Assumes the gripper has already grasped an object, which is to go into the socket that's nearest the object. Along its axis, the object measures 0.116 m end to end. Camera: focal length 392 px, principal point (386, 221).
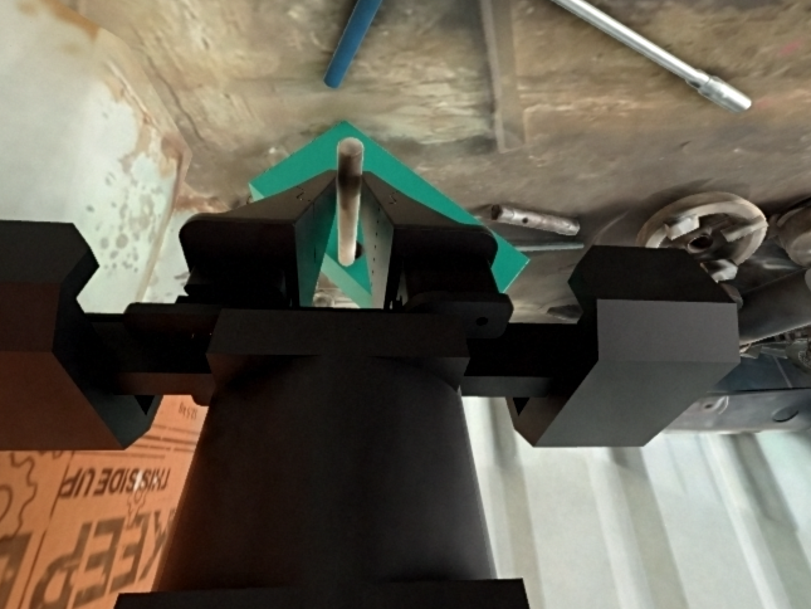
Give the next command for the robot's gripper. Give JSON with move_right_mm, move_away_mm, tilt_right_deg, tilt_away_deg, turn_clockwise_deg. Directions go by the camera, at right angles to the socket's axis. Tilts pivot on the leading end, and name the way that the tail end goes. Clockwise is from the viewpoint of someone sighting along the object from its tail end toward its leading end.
{"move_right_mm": 3.7, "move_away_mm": 9.9, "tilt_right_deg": 0, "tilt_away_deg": 5, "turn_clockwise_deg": 0}
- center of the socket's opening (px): (352, 250)
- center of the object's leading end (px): (346, 259)
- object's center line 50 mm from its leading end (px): (347, 224)
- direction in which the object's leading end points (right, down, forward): [-0.10, 0.46, 0.88]
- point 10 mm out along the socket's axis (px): (353, 242)
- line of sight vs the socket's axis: 28°
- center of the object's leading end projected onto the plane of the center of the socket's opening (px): (346, 263)
